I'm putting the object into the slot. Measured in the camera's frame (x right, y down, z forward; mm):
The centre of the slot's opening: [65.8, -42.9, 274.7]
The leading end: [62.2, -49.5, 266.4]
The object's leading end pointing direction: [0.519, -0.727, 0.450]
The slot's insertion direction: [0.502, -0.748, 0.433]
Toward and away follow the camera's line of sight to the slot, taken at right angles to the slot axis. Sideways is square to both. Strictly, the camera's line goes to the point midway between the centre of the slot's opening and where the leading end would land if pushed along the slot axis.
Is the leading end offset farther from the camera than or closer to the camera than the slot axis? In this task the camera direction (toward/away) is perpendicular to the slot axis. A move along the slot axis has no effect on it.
Closer
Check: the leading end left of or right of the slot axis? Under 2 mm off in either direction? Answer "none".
Left
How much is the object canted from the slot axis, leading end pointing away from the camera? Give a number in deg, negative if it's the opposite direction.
1
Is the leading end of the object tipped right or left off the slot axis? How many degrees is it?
1° right
